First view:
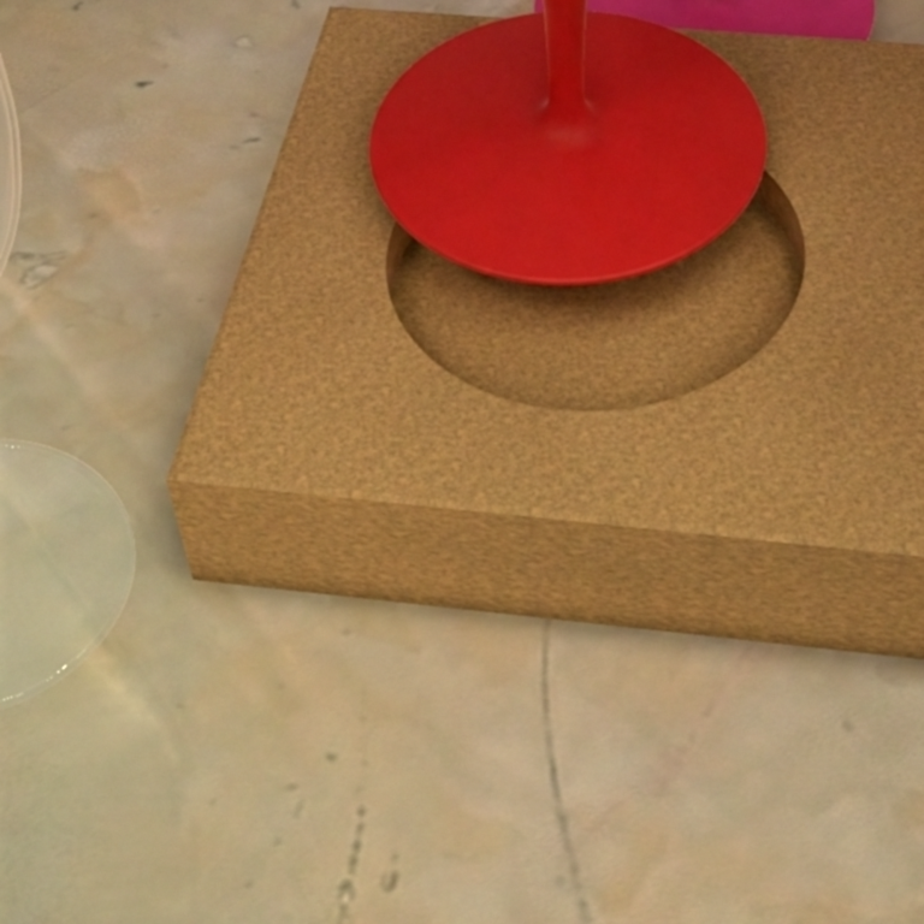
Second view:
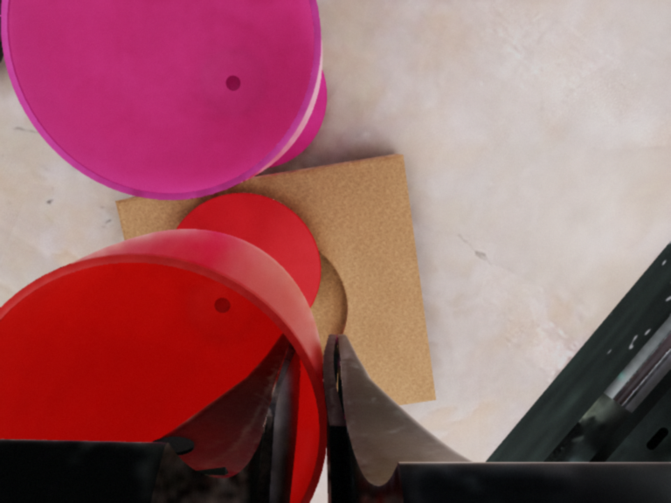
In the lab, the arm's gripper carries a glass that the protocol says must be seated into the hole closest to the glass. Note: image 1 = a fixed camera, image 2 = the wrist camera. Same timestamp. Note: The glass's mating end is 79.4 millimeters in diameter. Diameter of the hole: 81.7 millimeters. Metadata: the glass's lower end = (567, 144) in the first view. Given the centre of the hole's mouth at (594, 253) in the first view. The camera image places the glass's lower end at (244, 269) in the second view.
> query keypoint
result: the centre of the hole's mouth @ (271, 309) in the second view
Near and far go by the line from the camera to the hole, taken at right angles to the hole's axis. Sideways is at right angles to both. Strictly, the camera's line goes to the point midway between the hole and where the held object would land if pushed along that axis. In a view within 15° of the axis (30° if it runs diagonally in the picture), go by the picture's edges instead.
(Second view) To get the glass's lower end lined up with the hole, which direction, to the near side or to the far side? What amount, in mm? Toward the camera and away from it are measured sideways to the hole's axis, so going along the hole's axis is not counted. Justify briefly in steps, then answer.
The second view: leading end at (244, 269), hole at (271, 309)
The first view: leading end at (567, 144), hole at (594, 253)
Let g be the gap along the axis, d the offset away from the second view's camera, and s the offset to the right in the second view
s ≈ -22.3 mm
In the second view it looks -14.0 mm out along the axis: 0.31 g + 0.94 d + 0.11 s = -14.0
In the first view it looks 22.1 mm out along the axis: 0.71 g - 0.47 d - 0.53 s = 22.1
Solving: g = 5.2 mm, d = -14.0 mm
=> far side, 14.0 mm
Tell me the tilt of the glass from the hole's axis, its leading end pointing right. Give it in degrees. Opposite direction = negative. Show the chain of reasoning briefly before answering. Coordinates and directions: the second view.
Leading end at (244, 269)
50 mm back along its center line: (228, 295)
If it were straight, that would be at (225, 295)
The difference has a component of 2.7 px right
At about 2.35 px/mm, that's 2.7 / 2.35 = 1.1 mm
Its back end leans asin(1.1 / 50) = 1° that way, so its leading end points left
=> -1
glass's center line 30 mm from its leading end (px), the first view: (564, 27)
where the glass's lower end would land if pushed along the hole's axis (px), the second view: (245, 267)
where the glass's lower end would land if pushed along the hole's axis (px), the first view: (568, 164)
